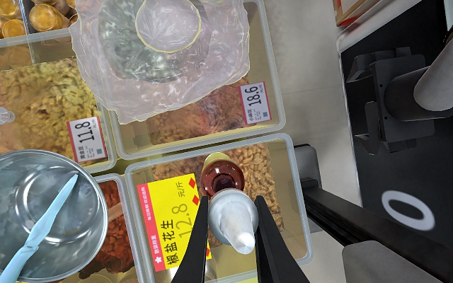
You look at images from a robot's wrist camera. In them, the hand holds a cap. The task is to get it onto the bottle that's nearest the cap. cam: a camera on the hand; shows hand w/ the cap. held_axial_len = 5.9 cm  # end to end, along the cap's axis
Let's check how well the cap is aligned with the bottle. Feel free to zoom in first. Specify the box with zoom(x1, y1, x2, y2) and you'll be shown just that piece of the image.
zoom(160, 113, 330, 283)
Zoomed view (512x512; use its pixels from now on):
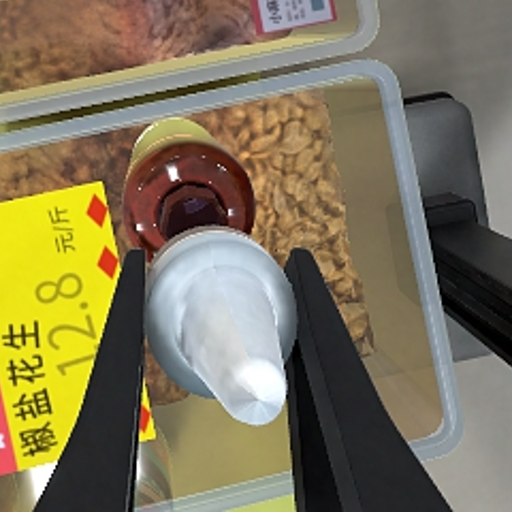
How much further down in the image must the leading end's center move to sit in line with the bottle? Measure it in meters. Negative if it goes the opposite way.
0.0056
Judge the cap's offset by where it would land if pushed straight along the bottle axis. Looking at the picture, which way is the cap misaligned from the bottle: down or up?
Up
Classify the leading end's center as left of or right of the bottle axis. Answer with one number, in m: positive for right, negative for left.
-0.0020
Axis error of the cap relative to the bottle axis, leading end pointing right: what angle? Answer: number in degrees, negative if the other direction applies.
-1
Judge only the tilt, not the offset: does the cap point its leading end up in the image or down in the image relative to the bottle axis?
down
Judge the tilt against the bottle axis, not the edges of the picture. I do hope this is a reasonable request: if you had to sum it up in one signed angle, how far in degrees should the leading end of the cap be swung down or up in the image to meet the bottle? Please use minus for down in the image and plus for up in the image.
+7°
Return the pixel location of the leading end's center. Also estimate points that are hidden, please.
(211, 295)
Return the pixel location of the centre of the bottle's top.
(195, 228)
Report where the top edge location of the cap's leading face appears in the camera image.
(210, 224)
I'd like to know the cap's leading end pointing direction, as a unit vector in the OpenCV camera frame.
[-0.08, 0.10, 0.99]
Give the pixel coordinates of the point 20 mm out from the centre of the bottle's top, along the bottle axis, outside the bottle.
(199, 243)
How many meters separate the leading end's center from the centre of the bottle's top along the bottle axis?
Can't tell exactly from nearly end-on: probably 0.0650 to 0.0890 m. A side view would settle it.
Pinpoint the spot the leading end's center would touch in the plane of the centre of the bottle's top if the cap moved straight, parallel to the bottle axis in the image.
(188, 210)
